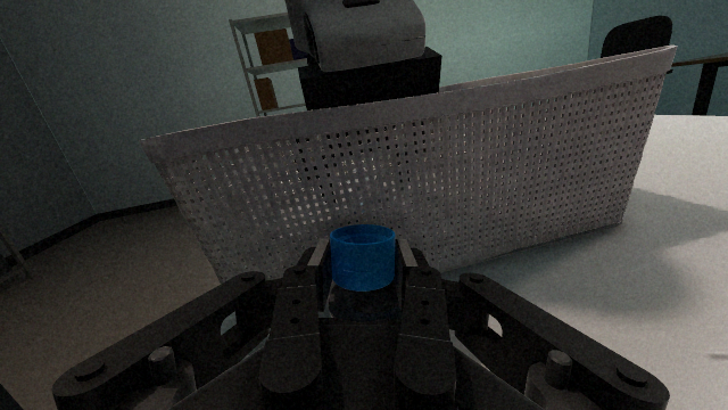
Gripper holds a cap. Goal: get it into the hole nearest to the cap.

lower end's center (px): (363, 277)
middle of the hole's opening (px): (377, 291)
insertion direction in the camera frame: [0.17, 0.92, 0.35]
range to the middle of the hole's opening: 16.5 cm
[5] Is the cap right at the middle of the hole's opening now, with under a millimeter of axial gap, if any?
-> no
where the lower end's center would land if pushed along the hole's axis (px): (367, 297)
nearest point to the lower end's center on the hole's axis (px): (373, 271)
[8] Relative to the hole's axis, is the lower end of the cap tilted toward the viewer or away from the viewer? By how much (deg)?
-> 9° toward
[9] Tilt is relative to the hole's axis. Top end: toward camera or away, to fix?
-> toward
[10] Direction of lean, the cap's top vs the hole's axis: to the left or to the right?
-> right
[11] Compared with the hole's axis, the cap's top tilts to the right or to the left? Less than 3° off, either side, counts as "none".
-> right
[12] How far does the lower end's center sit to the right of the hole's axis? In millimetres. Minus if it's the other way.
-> -5.8
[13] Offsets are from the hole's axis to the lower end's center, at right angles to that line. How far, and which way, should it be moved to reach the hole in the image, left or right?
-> 5.8 mm right
